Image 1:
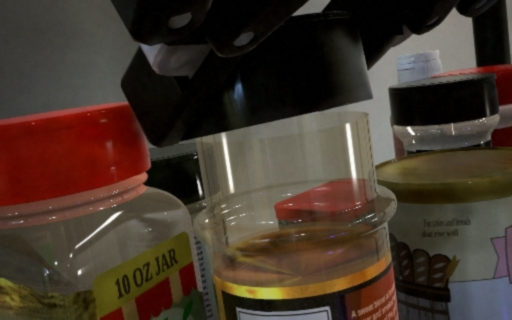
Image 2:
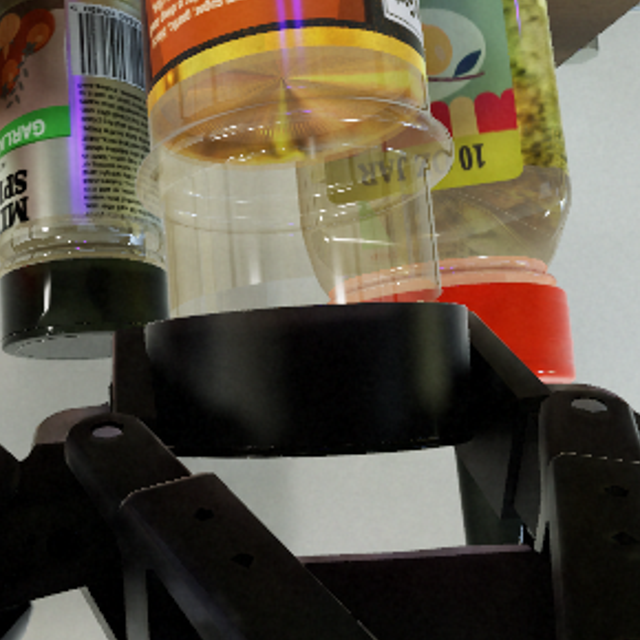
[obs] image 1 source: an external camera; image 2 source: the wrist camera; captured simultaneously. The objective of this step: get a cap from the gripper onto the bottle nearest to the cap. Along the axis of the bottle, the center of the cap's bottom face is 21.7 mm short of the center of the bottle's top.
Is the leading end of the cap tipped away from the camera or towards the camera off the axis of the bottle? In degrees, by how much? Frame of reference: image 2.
7° towards
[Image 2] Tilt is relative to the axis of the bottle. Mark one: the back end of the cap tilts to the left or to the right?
left
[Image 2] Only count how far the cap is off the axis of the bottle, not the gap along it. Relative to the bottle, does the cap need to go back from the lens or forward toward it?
Forward toward the lens, 3.4 mm.
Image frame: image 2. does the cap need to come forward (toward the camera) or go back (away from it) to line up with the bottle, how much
forward, 3.4 mm
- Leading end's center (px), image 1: (271, 121)
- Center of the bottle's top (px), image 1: (291, 199)
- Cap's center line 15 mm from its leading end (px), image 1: (259, 67)
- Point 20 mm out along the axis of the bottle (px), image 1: (281, 127)
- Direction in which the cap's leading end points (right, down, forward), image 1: [0.22, 0.97, 0.06]
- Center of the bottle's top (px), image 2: (292, 194)
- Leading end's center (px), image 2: (301, 318)
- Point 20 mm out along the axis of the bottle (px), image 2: (302, 304)
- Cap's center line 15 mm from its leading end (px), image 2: (305, 403)
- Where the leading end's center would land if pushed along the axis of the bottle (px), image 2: (290, 200)
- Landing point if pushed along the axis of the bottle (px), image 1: (282, 199)
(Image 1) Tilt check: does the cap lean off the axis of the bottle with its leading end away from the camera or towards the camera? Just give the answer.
Towards
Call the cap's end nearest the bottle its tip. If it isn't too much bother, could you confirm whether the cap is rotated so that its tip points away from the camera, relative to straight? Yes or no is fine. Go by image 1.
No
